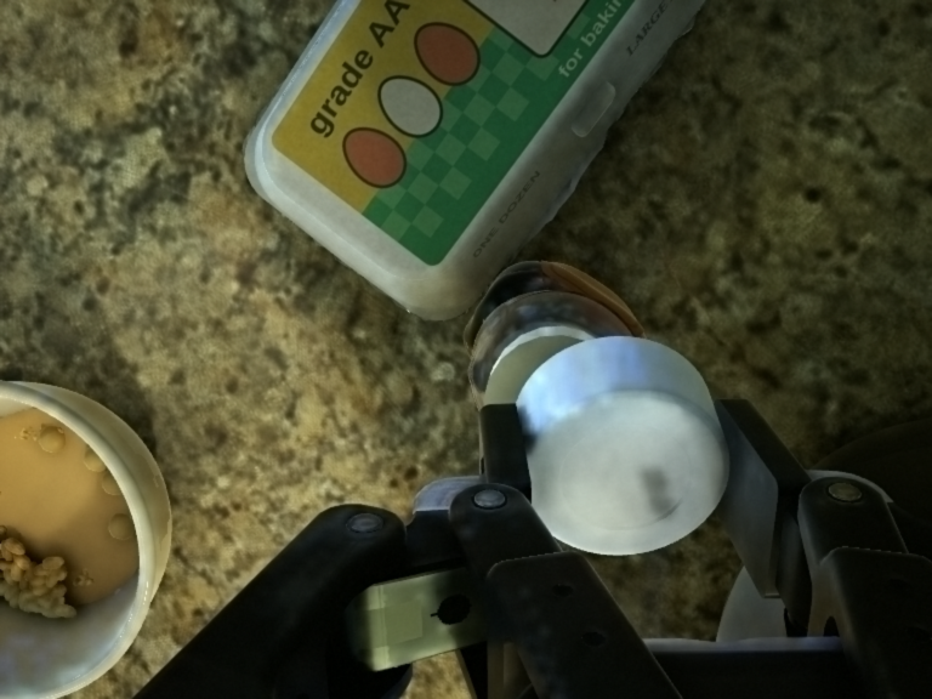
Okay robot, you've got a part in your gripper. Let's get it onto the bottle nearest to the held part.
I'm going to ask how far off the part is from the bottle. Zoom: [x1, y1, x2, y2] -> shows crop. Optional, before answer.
[410, 200, 810, 600]
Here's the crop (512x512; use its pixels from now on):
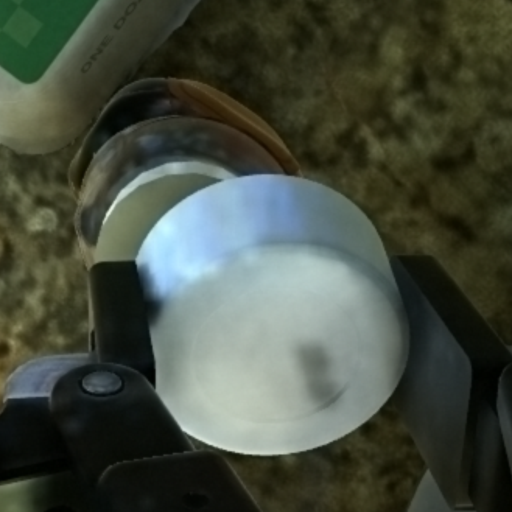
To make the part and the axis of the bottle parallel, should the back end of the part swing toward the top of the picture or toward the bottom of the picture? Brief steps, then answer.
Leading end at [258, 285]
10 mm back along its center line: [267, 321]
If it were straight, that would be at [262, 301]
The difference has a component of 21.2 px toward the bottom of the picture
At about 6.34 px/mm, that's 21.2 / 6.34 = 3.3 mm
Its back end leans asin(3.3 / 10) = 19° that way, so its leading end points toward the top of the picture
So: up
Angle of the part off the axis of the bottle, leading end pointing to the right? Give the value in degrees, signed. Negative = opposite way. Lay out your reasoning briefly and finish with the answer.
Leading end at [258, 285]
10 mm back along its center line: [267, 321]
If it were straight, that would be at [262, 301]
The difference has a component of 5.7 px to the right
At about 6.64 px/mm, that's 5.7 / 6.64 = 0.9 mm
Its back end leans asin(0.9 / 10) = 5° that way, so its leading end points to the left
So: -5
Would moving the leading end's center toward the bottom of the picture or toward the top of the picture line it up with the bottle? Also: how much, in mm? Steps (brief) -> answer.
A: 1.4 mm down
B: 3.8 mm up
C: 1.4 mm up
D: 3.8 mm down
Leading end at [258, 285], bottle at [186, 265]
Gap along the axis ≈ 28.7 mm
Pushed straight on, it lands at [248, 247]
Its miss has a component of 19.8 px toward the top of the picture
Scale that way ≈ 5.19 px/mm
Offset = 19.8 / 5.19 = 3.8 mm
So: D
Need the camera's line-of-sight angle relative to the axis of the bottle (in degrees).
13
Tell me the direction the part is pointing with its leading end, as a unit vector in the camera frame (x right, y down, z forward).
[0.01, -0.48, 0.88]
